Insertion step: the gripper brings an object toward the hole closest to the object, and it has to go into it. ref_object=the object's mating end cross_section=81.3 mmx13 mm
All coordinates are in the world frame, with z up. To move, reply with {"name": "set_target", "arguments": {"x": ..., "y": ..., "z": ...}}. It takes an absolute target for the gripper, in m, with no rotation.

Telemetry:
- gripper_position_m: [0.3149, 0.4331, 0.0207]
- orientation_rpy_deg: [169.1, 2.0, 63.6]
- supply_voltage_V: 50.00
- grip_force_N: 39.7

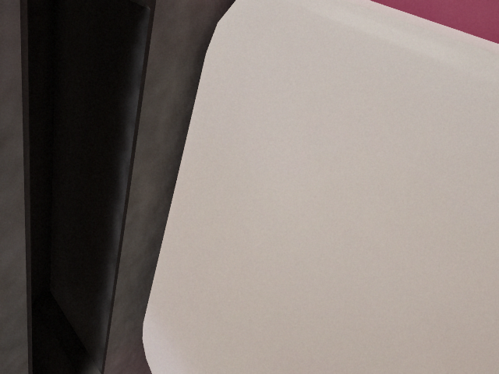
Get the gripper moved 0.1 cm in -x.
{"name": "set_target", "arguments": {"x": 0.3139, "y": 0.4331, "z": 0.0207}}
